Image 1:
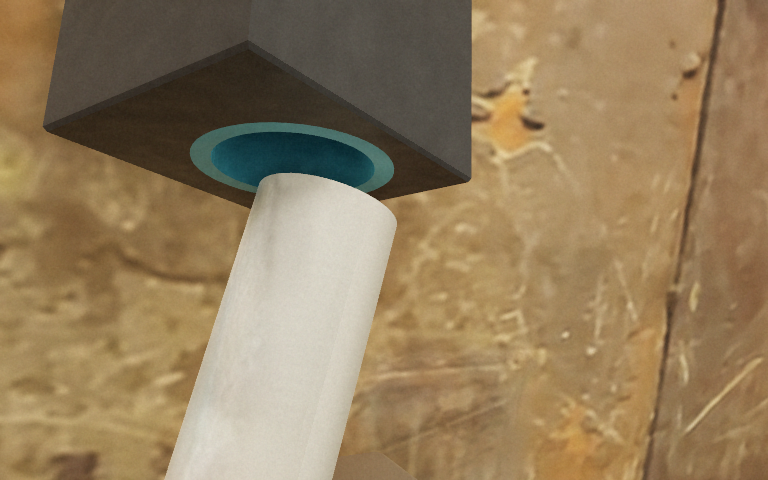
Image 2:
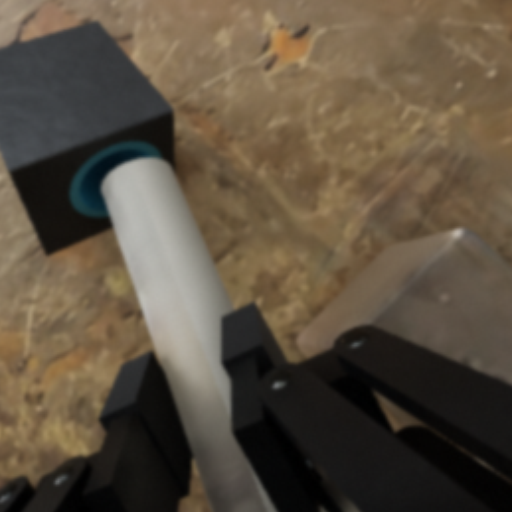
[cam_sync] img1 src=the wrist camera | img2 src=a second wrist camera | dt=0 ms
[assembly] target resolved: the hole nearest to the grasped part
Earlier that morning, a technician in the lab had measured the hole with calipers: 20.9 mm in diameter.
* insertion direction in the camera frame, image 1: [0.03, -0.96, 0.28]
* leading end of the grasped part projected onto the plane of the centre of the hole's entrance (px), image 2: (128, 167)
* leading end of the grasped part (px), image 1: (328, 204)
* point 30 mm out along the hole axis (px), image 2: (173, 269)
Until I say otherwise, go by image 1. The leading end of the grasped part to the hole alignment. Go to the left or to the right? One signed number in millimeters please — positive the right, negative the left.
-4.8
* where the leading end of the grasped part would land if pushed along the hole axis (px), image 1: (330, 168)
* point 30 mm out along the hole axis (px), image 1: (276, 404)
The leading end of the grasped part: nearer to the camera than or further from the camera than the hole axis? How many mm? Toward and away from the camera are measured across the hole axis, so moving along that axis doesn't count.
0.1 mm further
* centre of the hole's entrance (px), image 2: (118, 181)
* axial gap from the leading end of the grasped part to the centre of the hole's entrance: 4.9 mm
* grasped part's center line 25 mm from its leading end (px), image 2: (171, 269)
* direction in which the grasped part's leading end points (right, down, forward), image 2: [-0.34, -0.80, 0.49]
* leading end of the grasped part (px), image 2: (136, 180)
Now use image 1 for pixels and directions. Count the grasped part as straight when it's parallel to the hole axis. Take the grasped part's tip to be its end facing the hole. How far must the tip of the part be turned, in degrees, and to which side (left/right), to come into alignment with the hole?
12 degrees, left
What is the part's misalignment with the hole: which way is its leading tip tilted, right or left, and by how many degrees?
Right, 12 degrees
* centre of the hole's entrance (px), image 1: (293, 165)
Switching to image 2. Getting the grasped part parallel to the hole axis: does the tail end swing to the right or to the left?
right
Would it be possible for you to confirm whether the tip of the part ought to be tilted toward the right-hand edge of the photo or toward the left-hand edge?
It ought to be tilted toward the left-hand edge.
